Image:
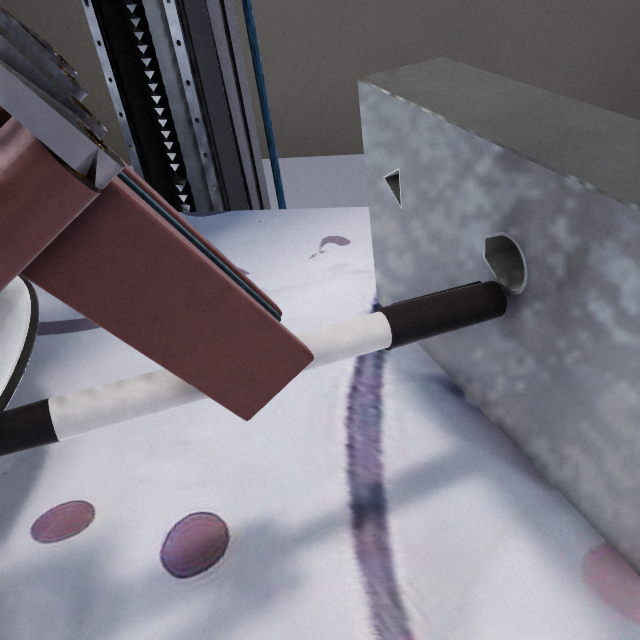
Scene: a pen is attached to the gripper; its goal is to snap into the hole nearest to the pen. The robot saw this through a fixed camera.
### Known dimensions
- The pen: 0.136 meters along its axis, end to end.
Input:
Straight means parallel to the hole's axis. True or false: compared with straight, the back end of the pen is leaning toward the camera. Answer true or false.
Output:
true

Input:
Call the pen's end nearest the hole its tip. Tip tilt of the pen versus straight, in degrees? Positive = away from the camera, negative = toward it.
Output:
+4°

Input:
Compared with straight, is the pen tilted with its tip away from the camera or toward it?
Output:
It's tilted with its tip away from the camera.

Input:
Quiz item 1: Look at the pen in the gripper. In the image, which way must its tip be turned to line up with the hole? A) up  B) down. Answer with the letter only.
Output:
A

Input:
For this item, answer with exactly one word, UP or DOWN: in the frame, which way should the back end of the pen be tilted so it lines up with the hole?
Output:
DOWN

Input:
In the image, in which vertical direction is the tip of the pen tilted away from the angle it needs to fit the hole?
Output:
Down

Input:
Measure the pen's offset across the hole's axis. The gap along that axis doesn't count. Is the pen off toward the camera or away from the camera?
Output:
away from the camera

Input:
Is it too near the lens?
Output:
No

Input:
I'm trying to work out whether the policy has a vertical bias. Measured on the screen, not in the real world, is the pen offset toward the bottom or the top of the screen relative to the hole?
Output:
Bottom

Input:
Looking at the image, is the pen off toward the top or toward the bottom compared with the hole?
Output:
It's off toward the bottom of the image.

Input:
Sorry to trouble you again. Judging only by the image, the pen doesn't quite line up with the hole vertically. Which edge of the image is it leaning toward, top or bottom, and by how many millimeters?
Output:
Bottom, 7.9 mm
